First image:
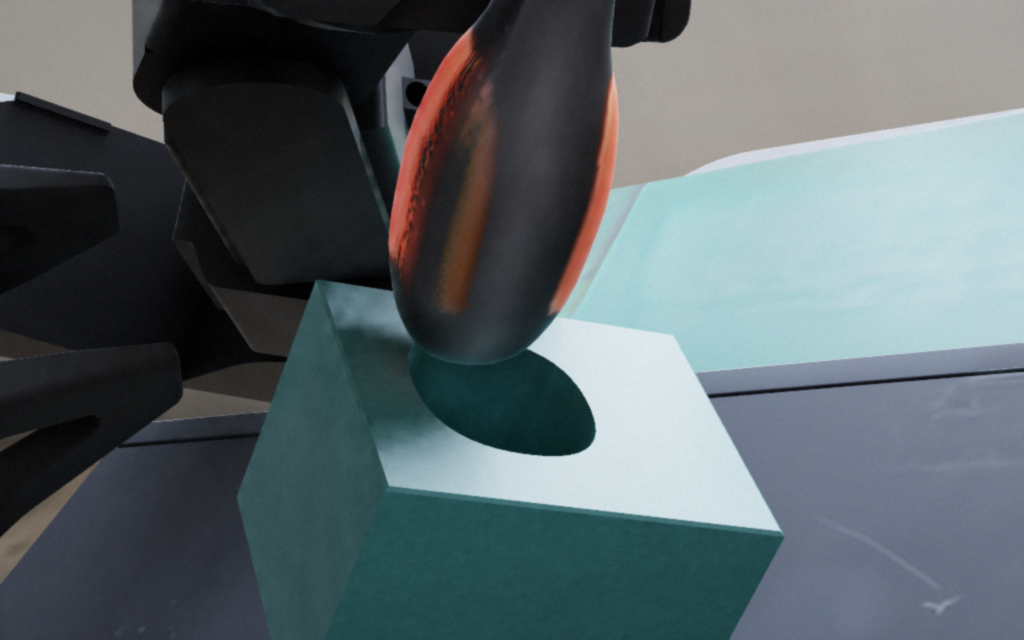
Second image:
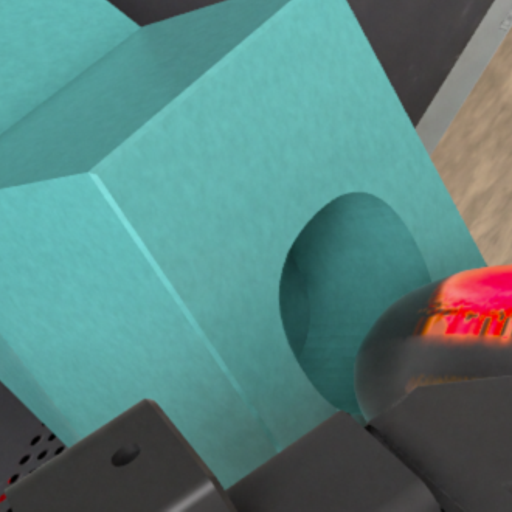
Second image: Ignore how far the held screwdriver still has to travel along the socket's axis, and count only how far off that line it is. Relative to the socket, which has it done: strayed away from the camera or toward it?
toward
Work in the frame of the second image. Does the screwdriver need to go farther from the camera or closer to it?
Farther from the camera, by 0.7 mm.
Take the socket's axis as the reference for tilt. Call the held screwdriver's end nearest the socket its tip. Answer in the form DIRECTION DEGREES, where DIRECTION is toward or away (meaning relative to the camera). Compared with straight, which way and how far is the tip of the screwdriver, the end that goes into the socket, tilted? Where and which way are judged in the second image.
toward 7
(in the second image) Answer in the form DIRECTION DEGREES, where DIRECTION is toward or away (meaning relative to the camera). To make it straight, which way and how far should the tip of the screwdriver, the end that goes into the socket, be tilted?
away 7
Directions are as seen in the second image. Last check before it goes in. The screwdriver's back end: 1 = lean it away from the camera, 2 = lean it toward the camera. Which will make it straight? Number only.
2
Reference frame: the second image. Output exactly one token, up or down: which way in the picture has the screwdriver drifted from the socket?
down
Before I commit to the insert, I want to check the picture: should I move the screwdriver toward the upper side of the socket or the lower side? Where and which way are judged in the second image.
Move it toward the upper side in the picture.
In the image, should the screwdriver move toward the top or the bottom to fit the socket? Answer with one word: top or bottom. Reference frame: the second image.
top
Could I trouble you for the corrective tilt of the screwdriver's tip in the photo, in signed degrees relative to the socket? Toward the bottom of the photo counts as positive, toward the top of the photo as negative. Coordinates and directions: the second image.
+4°
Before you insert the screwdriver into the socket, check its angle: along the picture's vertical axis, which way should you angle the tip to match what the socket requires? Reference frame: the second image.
Down
